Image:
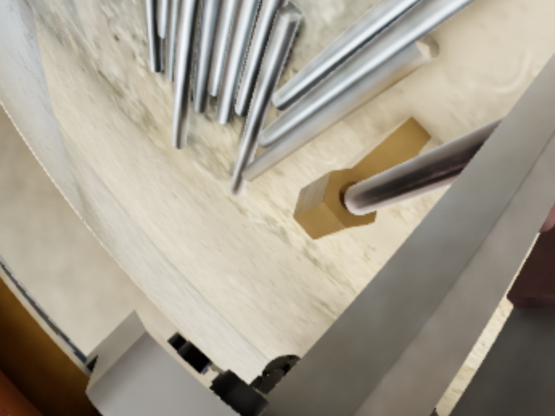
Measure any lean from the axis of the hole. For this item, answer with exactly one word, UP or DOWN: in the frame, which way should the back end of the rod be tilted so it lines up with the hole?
UP
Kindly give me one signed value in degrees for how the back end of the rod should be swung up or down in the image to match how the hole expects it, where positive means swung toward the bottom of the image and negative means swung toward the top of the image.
-1.5°
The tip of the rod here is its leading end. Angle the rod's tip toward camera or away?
toward
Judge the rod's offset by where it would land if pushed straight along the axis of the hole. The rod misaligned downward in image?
Yes
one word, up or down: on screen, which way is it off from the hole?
down
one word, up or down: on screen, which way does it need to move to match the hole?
up
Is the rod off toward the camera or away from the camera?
toward the camera
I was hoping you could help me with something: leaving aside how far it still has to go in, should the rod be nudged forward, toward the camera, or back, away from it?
back
